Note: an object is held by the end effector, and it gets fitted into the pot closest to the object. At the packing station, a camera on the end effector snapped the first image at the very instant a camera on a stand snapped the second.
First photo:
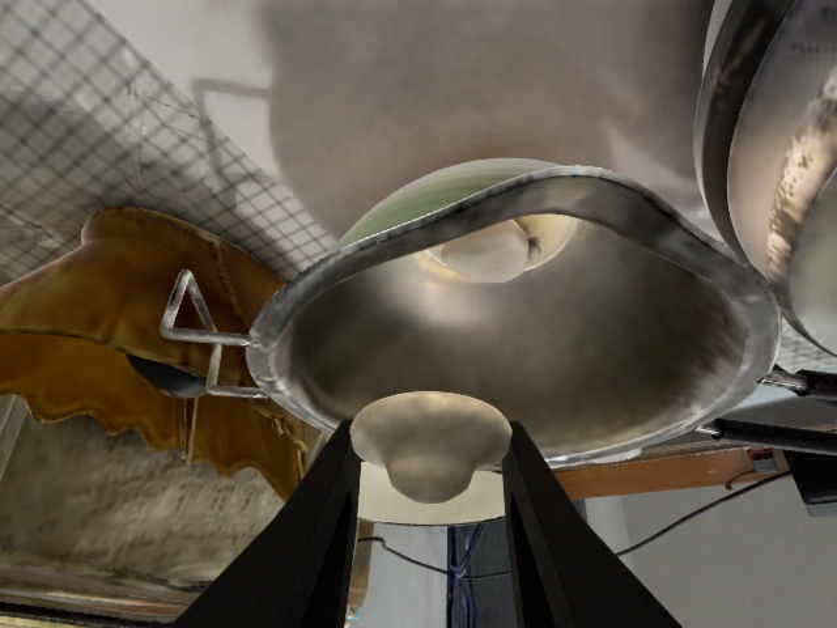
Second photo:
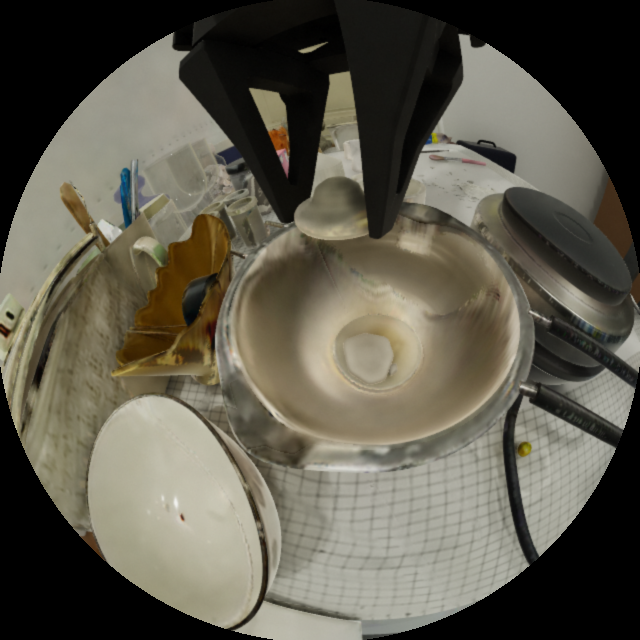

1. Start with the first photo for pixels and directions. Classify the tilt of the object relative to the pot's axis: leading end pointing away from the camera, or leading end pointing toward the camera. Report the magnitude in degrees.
away, 1°

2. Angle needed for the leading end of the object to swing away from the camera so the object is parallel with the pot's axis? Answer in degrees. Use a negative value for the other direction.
-1

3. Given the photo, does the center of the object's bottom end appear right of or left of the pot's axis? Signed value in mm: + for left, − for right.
17.3

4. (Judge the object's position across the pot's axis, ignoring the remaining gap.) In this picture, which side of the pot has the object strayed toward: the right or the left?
It has strayed toward the left.

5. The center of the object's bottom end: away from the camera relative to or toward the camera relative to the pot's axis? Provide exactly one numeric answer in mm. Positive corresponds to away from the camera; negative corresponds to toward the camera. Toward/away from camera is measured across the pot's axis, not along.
-13.1

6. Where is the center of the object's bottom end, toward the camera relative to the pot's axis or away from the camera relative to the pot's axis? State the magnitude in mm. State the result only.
toward, 13.1 mm
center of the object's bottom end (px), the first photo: [430, 423]
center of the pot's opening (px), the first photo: [501, 387]
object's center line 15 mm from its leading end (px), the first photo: [430, 490]
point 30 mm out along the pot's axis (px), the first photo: [507, 505]
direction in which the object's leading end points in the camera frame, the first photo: [0.02, -0.80, 0.59]
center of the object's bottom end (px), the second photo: [341, 218]
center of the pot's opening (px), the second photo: [374, 278]
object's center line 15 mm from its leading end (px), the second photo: [336, 183]
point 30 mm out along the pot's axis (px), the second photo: [369, 203]
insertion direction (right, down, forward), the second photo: [0.20, 0.58, 0.79]
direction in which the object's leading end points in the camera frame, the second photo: [0.17, 0.60, 0.79]
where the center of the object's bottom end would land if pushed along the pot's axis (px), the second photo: [346, 250]
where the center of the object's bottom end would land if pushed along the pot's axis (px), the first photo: [432, 362]

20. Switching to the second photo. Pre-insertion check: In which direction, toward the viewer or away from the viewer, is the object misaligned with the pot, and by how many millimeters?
Away from the viewer, 19.3 mm

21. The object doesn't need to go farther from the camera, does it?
No, it doesn't.
